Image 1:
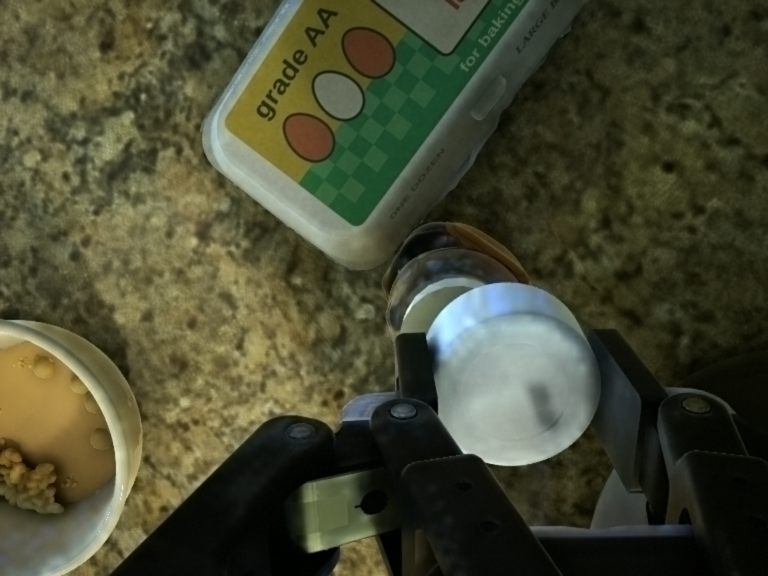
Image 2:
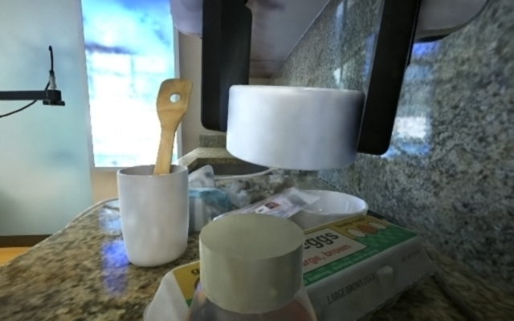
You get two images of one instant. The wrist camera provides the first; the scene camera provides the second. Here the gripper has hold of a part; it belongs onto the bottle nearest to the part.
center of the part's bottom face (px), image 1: x=503, y=358
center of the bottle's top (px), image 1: x=457, y=344
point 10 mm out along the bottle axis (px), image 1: x=457, y=353
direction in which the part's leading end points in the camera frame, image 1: [0.02, -0.32, 0.95]
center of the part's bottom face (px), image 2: x=290, y=148
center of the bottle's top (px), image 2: x=251, y=231
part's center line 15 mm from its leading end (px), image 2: x=294, y=101
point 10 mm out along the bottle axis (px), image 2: x=252, y=203
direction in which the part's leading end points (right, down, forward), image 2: [-0.04, 0.95, 0.31]
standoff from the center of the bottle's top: 28.7 mm
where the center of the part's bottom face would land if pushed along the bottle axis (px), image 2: x=287, y=232
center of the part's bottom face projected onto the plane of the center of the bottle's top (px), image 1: x=497, y=333
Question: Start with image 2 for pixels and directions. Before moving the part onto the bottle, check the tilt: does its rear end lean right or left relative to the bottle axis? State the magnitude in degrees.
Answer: right, 2°
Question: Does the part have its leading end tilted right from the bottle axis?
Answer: no
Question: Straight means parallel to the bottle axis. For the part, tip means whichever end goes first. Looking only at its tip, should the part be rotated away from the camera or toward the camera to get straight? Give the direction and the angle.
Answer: Toward the camera, 10°
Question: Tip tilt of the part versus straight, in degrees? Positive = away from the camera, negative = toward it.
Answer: +10°
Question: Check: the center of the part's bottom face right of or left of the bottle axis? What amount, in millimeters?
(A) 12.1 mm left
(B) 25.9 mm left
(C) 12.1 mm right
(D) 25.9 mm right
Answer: C
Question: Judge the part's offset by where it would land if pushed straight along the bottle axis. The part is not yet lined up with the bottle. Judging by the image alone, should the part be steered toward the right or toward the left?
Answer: Toward the left
